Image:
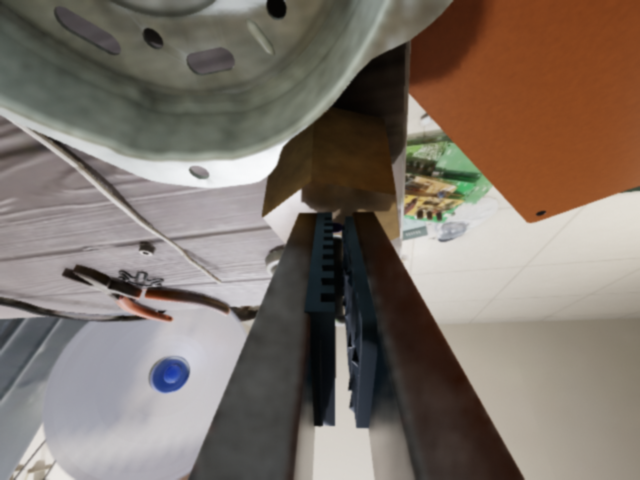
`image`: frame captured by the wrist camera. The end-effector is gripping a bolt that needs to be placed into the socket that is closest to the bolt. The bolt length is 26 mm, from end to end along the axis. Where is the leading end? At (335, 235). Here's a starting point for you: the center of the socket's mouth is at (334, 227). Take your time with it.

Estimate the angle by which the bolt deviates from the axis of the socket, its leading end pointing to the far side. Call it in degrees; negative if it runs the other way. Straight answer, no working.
-19.5
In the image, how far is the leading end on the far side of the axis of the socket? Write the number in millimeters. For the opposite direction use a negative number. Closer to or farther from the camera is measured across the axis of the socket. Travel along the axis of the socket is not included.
-0.1
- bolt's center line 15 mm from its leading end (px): (336, 285)
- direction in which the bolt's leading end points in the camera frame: [0.00, -0.98, 0.18]
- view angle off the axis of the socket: 57.3 degrees
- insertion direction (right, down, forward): [0.02, -0.87, 0.50]
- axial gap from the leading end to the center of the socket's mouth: 3.0 mm
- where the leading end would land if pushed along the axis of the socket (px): (335, 227)
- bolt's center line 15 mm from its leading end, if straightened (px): (336, 282)
